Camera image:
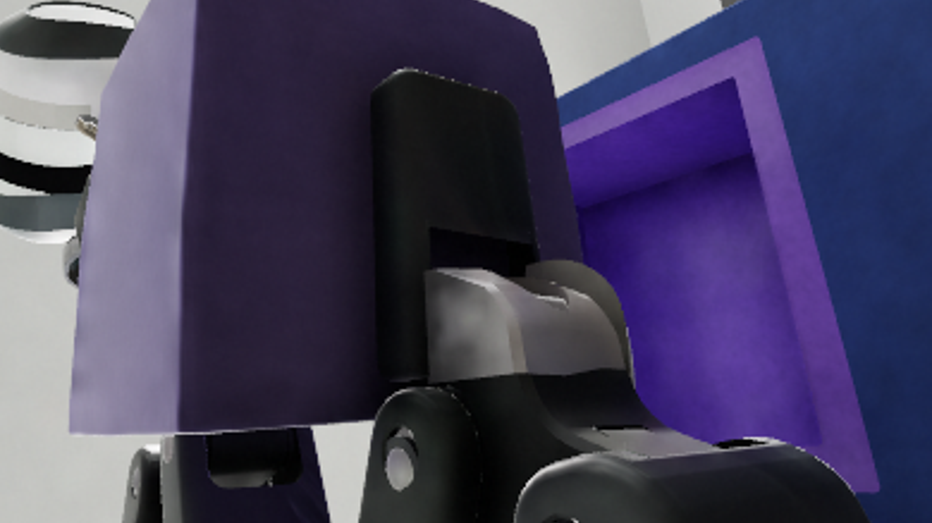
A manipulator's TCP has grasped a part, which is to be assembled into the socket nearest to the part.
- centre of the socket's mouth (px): (614,275)
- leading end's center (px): (449,237)
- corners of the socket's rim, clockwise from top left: (495,179), (733,73), (837,447), (515,445)
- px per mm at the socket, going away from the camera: 4.4
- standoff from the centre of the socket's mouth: 34.6 mm
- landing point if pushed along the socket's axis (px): (571,271)
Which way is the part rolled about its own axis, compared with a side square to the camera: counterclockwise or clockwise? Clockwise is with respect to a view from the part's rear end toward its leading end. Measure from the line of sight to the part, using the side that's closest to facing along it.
counterclockwise
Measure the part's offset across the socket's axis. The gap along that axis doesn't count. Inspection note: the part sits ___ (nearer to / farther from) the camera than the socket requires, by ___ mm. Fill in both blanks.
Farther from, 10.4 mm
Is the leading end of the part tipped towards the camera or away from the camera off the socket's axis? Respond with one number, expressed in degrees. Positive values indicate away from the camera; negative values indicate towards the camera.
3
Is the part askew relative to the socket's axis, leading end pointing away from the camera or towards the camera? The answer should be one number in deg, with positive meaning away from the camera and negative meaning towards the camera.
3
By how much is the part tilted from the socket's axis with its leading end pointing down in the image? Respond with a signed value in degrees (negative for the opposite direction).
-6
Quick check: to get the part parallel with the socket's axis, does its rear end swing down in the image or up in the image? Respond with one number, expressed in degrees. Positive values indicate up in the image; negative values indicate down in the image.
6
